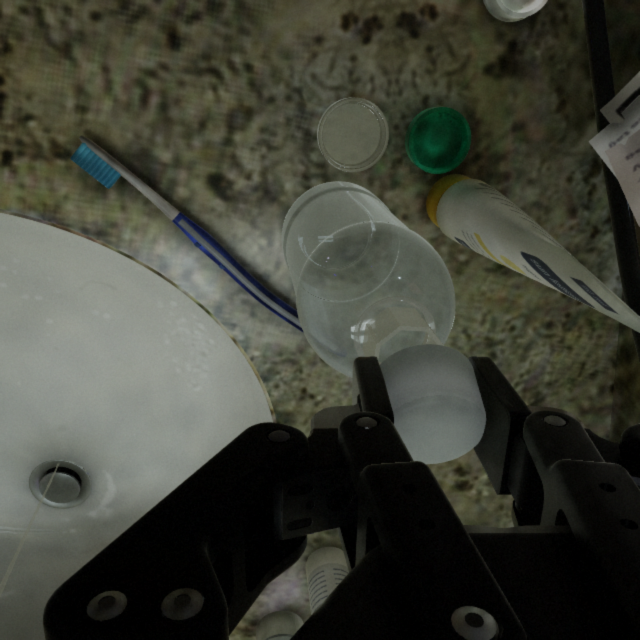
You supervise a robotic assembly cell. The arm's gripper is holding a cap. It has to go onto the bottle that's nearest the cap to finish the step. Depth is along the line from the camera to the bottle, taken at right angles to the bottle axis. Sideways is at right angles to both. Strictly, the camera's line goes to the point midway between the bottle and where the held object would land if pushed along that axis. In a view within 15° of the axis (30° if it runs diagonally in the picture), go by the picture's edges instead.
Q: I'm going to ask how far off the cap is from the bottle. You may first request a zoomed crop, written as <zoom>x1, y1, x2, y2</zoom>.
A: <zoom>330, 270, 520, 460</zoom>
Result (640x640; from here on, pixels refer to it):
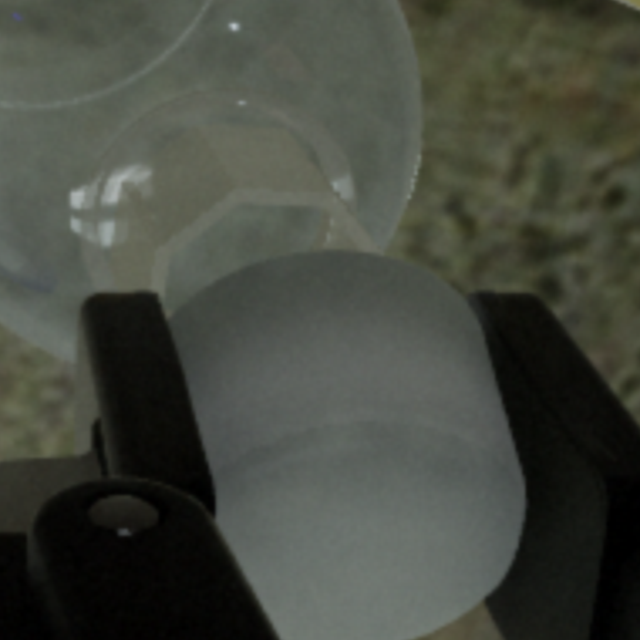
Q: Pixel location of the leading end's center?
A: (311, 374)
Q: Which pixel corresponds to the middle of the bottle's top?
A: (265, 302)
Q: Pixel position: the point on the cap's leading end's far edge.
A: (376, 472)
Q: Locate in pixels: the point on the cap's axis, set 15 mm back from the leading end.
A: (340, 513)
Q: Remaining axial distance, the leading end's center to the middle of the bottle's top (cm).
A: 1.46 cm
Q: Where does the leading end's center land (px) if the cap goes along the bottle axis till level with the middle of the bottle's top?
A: (268, 298)
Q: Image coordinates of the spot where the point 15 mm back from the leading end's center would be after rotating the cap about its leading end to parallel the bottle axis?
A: (364, 467)
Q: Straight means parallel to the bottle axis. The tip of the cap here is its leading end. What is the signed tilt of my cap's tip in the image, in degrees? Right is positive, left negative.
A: 13°
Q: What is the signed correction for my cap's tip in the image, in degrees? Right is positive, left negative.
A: -13°
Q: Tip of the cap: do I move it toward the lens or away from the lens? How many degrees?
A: Away from the lens, 13°
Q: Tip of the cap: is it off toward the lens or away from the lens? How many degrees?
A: Toward the lens, 13°
